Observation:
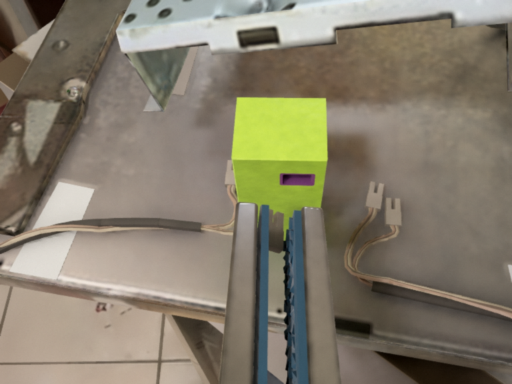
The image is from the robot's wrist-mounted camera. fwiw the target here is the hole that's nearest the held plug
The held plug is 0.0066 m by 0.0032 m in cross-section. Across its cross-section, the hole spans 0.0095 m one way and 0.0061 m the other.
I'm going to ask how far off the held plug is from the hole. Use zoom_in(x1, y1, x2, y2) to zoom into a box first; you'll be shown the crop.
zoom_in(210, 170, 320, 280)
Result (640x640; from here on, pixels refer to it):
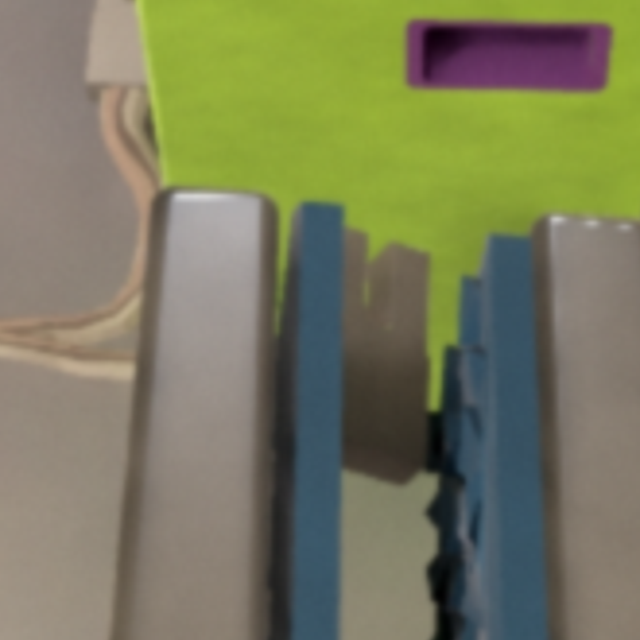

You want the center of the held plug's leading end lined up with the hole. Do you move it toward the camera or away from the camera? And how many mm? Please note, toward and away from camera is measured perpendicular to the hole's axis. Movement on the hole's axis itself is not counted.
toward, 0.1 mm

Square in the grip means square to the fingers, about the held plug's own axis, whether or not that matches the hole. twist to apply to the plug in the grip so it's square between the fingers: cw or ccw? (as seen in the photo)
ccw

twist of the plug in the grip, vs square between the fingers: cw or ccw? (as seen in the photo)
cw
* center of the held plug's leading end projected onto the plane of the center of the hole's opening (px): (375, 54)

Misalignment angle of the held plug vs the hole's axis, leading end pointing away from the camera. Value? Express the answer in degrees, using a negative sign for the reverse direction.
+5
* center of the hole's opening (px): (507, 56)
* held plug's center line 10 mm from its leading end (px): (361, 407)

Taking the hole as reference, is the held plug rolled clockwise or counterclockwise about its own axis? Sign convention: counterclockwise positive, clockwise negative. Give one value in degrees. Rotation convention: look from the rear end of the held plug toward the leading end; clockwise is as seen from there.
-29

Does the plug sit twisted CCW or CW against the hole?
It sits twisted 29° CW.
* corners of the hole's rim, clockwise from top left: (423, 25), (595, 29), (589, 86), (422, 82)
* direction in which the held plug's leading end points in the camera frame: [0.06, -0.82, 0.58]
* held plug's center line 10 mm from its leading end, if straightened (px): (362, 415)
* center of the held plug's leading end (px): (368, 248)

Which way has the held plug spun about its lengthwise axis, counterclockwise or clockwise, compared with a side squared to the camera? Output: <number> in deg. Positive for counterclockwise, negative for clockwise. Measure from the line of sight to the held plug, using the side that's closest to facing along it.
-27

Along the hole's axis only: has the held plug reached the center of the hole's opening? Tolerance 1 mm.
no
